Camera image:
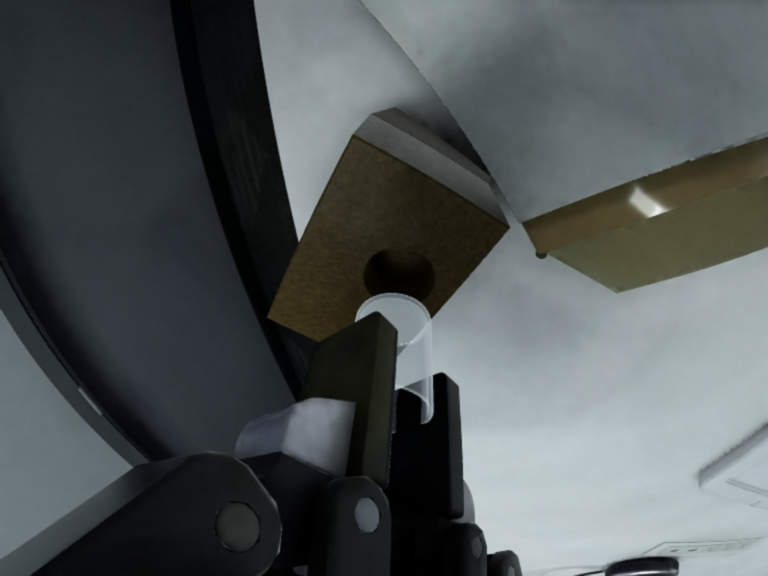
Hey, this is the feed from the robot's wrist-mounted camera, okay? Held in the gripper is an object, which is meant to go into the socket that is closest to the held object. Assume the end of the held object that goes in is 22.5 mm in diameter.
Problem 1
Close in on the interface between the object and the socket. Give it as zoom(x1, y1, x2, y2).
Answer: zoom(290, 210, 480, 400)
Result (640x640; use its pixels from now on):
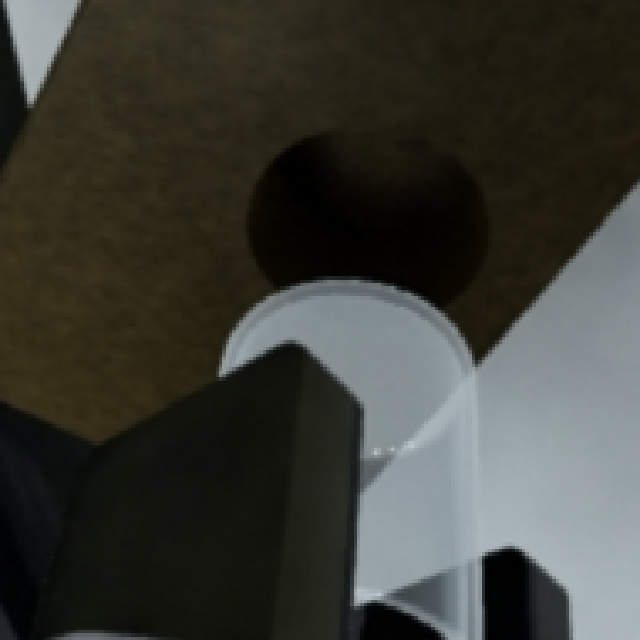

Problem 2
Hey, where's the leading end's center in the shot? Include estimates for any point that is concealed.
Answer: x=349, y=372

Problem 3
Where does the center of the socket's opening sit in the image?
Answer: x=368, y=232

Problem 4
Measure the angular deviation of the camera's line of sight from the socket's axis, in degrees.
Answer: 36

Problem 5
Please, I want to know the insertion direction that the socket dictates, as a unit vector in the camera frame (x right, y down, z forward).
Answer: [0.09, -0.60, 0.79]

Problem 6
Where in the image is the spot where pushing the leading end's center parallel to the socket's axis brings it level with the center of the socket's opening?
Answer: x=365, y=215

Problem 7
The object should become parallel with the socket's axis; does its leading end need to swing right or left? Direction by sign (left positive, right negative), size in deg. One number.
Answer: 0

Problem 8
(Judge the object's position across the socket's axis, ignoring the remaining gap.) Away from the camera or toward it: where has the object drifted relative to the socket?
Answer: Toward it
